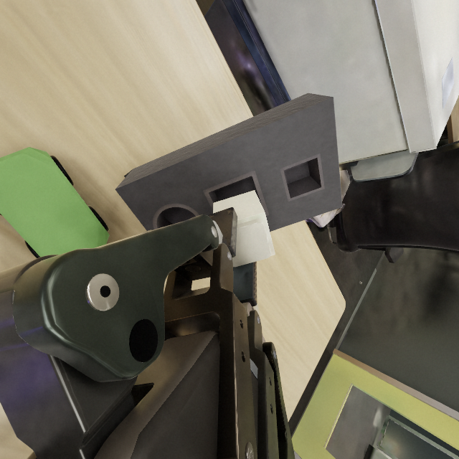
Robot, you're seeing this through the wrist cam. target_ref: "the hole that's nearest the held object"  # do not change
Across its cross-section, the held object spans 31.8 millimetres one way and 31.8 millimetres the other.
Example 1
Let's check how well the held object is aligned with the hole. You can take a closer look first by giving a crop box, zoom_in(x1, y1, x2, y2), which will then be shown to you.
zoom_in(170, 140, 320, 290)
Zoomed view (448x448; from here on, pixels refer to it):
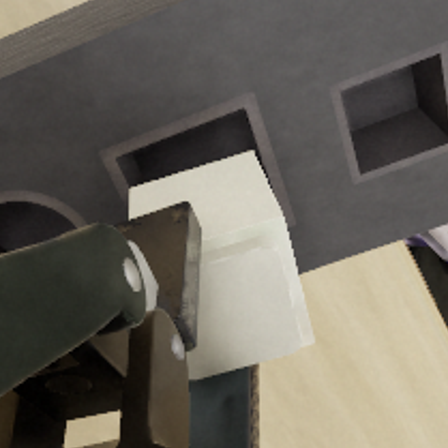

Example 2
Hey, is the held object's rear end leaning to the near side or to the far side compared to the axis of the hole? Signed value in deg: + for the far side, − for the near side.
-6

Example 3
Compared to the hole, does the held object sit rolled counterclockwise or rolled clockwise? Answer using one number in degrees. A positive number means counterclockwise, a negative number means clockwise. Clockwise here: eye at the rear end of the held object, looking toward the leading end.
-4

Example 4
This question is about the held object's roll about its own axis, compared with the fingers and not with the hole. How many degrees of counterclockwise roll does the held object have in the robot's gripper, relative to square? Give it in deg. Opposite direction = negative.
-5

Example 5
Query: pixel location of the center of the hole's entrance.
x=202, y=190

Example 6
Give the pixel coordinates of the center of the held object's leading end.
x=207, y=224

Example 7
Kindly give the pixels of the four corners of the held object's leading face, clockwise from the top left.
x=128, y=188, x=253, y=149, x=281, y=258, x=167, y=291

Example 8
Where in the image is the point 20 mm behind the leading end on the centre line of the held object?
x=216, y=262

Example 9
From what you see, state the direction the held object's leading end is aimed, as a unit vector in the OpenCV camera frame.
[-0.05, -0.49, 0.87]

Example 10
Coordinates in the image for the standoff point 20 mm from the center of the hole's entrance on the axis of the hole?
x=209, y=227

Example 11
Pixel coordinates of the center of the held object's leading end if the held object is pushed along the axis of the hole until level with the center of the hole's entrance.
x=201, y=191
